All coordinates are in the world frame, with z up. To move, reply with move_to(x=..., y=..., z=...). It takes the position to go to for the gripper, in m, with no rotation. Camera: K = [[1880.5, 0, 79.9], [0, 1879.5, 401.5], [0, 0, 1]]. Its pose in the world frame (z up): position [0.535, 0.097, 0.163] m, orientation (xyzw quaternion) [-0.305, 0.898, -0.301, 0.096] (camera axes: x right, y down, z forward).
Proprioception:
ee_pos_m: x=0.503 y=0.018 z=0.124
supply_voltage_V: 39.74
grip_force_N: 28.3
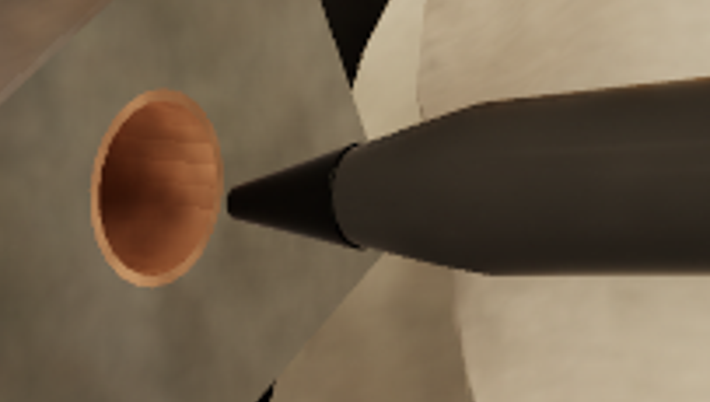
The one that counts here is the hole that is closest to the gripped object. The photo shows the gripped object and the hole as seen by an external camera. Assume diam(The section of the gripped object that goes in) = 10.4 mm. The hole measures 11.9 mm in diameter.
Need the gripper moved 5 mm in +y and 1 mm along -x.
move_to(x=0.502, y=0.023, z=0.124)
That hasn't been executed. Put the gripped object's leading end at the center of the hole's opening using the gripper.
move_to(x=0.510, y=0.016, z=0.119)
